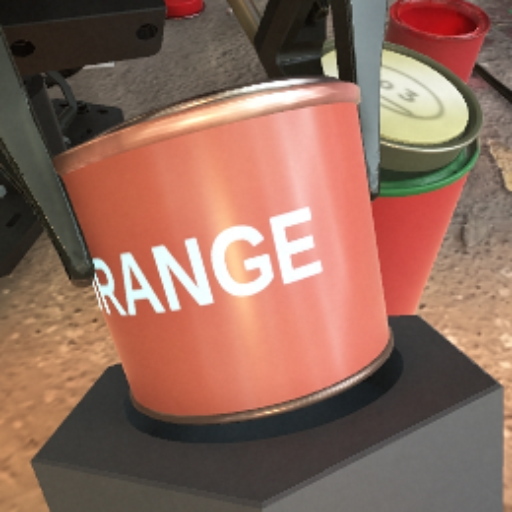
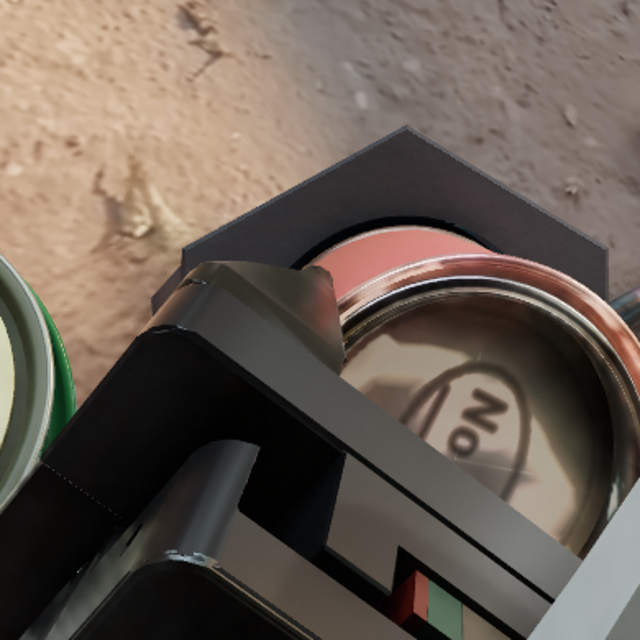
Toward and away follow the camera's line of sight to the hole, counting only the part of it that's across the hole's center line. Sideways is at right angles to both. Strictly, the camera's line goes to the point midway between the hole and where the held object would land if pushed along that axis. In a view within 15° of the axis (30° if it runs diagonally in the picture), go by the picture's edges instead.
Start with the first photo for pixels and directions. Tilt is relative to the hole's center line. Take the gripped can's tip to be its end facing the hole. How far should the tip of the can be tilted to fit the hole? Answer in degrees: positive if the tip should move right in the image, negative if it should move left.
-3°
